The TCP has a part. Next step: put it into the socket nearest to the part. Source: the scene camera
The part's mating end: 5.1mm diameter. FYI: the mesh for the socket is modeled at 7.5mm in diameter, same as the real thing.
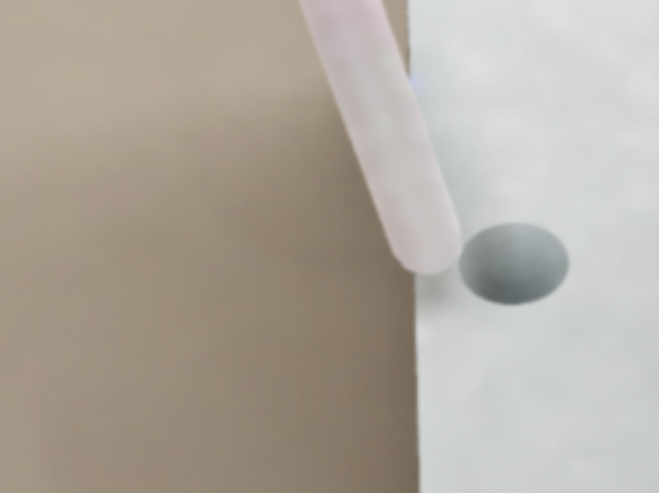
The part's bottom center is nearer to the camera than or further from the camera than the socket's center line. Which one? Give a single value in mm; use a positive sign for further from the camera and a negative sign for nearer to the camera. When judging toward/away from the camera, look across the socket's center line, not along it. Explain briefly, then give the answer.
Bottom at (433, 260), socket at (513, 263)
Gap along the axis ≈ 1.8 mm
Pushed straight in, it lands at (434, 277)
Its miss has a component of 10.8 px nearer to the camera
Scale that way ≈ 10.92 px/mm
Offset = 10.8 / 10.92 = 1.0 mm
Answer: -1.0
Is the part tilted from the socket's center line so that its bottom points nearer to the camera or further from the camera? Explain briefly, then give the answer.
If it were straight, the part would be seen about 42° from end-on
It's seen about 49° from end-on
Its top leans 49 - 42 = 7° further from the camera, so its bottom points nearer to the camera
Answer: nearer
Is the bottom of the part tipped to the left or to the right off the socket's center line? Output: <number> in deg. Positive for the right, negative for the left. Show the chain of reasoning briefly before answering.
Bottom at (433, 260)
10 mm back along its center line: (395, 154)
If it were straight, that would be at (430, 161)
The difference has a component of 34.2 px to the left
At about 14.98 px/mm, that's 34.2 / 14.98 = 2.3 mm
Its top leans asin(2.3 / 10) = 13° that way, so its bottom points to the right
Answer: 13
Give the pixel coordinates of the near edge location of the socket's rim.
(515, 305)
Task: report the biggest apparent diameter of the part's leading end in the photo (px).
67
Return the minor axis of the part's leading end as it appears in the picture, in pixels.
43
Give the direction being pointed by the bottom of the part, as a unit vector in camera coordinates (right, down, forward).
[0.33, 0.66, 0.68]
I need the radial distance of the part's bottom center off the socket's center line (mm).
5.5
